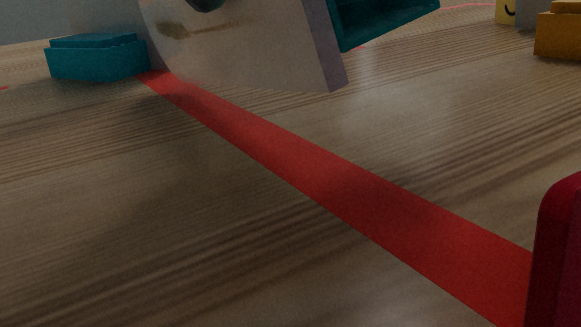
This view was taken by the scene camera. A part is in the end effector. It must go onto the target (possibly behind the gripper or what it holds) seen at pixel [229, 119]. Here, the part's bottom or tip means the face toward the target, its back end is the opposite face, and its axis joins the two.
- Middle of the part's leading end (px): (227, 84)
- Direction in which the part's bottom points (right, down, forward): [0.33, 0.89, 0.32]
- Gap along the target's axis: 13.4 mm
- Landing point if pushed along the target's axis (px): (231, 118)
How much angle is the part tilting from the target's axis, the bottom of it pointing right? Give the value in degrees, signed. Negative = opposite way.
13
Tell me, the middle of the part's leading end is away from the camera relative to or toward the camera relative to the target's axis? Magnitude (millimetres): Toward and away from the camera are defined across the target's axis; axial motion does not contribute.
Away, 0.7 mm
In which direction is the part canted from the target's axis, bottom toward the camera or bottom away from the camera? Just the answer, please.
Toward
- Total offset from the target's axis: 1.1 mm
